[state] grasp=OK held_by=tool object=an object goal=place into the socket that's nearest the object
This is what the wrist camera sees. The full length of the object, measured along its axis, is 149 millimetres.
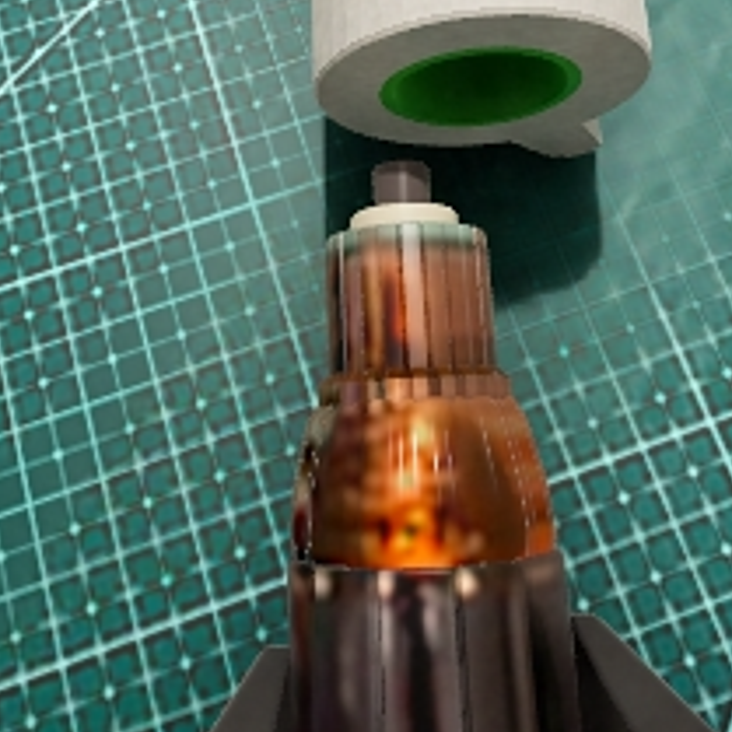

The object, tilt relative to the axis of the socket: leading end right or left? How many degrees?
left, 0.2 degrees
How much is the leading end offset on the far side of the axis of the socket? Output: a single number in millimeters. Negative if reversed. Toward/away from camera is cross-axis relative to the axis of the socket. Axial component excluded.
+5
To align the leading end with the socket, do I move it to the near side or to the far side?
near side
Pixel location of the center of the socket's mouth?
[480, 91]
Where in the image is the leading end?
[400, 167]
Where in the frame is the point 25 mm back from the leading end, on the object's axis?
[412, 377]
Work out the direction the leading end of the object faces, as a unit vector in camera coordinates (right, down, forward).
[-0.05, -0.96, 0.29]
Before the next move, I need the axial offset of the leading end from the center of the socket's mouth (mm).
7 mm
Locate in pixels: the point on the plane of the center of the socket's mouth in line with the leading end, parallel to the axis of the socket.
[397, 112]
